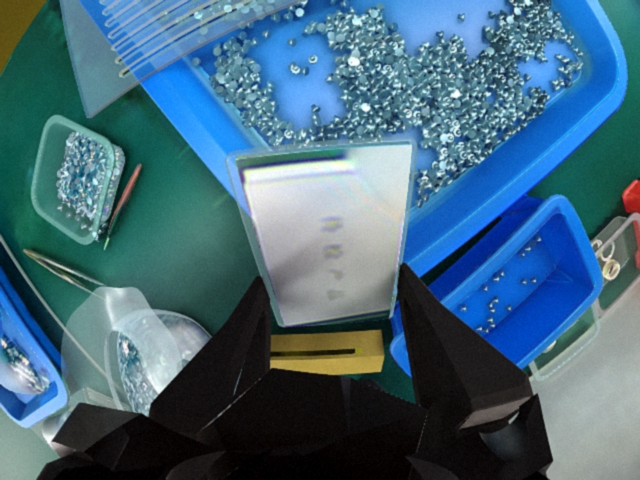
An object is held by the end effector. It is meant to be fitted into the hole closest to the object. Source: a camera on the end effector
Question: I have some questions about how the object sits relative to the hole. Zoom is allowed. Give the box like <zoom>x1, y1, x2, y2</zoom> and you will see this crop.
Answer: <zoom>200, 100, 500, 400</zoom>
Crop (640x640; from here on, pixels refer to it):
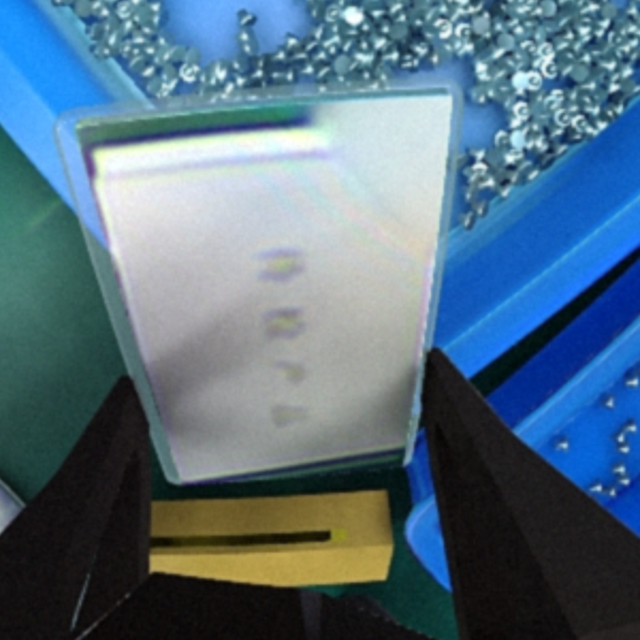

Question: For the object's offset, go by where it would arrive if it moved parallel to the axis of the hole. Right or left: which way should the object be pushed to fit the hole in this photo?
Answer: It should be pushed to the left.

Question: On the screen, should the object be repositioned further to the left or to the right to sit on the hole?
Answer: It should be repositioned further to the left.

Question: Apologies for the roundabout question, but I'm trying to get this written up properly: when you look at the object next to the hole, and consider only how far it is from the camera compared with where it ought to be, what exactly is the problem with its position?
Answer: It's too close to the camera

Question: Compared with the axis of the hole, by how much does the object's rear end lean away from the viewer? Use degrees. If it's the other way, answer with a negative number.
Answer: 1

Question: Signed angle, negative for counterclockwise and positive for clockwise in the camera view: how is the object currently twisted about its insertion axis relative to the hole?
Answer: -2°

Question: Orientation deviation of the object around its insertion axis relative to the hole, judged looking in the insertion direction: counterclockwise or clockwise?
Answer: counterclockwise

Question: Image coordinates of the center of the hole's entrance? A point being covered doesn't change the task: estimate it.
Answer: [231, 540]

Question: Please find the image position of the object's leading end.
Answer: [289, 475]

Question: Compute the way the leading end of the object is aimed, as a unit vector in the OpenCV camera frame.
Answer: [0.08, 0.70, 0.71]

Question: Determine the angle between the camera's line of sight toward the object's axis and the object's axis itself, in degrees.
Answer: 30°

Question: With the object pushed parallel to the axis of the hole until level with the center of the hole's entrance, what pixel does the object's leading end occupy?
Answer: [295, 547]

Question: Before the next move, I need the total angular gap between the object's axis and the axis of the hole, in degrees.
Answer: 2°
